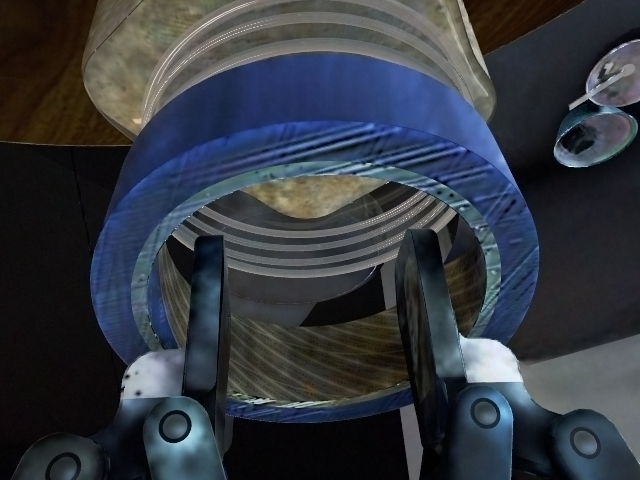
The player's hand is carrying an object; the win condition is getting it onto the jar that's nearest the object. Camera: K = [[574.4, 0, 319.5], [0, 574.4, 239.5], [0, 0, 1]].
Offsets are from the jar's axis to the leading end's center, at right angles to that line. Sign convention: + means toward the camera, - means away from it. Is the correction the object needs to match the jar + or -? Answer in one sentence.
The correction is +.
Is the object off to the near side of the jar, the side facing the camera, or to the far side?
far
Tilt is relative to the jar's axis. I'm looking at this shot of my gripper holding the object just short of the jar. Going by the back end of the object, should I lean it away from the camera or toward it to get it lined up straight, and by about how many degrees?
Away from the camera, 11°
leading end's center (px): (313, 233)
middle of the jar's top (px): (311, 188)
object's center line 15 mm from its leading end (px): (317, 276)
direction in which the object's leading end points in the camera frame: [-0.06, -0.68, 0.73]
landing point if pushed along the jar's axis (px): (311, 198)
